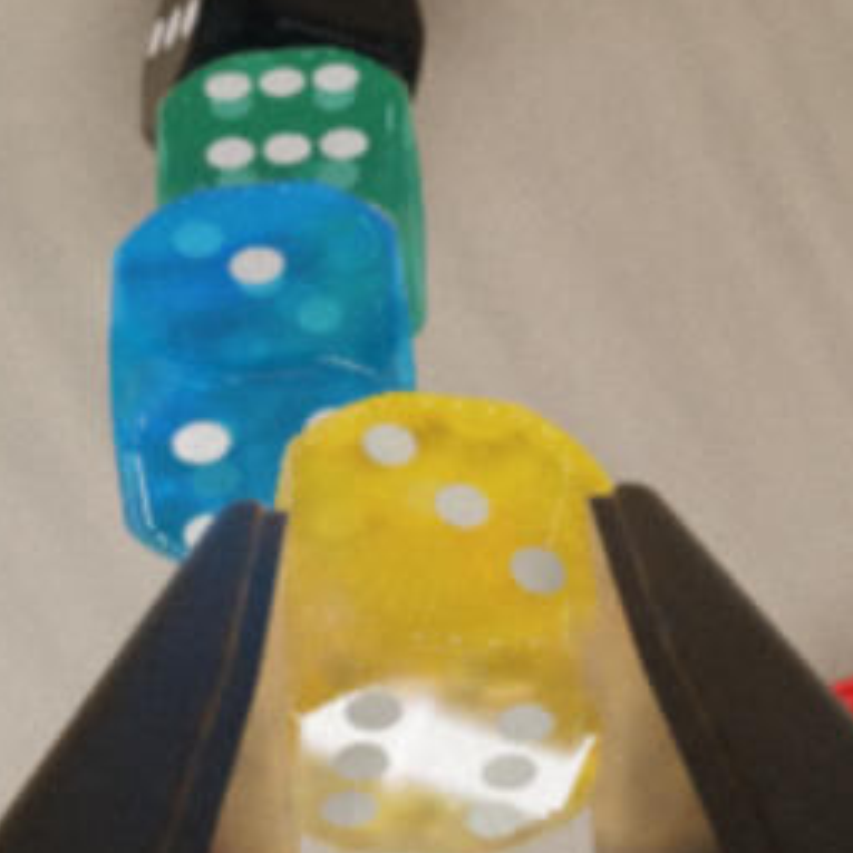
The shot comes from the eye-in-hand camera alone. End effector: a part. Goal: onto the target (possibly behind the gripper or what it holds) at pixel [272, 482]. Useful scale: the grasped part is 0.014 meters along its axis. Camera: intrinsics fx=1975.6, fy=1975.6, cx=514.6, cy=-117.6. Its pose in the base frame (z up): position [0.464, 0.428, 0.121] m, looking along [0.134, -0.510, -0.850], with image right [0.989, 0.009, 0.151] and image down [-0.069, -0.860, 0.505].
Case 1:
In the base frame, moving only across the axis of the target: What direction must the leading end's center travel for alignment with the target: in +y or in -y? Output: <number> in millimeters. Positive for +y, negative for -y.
0

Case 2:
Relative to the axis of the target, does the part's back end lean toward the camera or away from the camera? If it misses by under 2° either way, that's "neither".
neither

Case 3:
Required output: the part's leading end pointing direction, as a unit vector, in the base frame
[0.09, -0.01, -1.00]

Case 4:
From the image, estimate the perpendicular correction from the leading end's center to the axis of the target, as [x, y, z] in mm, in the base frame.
[-7.0, -0.5, 0.0]

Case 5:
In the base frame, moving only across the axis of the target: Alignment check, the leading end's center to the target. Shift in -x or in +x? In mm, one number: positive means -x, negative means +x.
7

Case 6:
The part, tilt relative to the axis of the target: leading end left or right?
right

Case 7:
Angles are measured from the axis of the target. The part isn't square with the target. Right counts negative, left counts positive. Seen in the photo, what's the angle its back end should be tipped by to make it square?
-5°
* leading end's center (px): (427, 494)
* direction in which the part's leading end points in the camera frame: [-0.06, -0.50, 0.86]
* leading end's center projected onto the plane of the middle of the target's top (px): (421, 459)
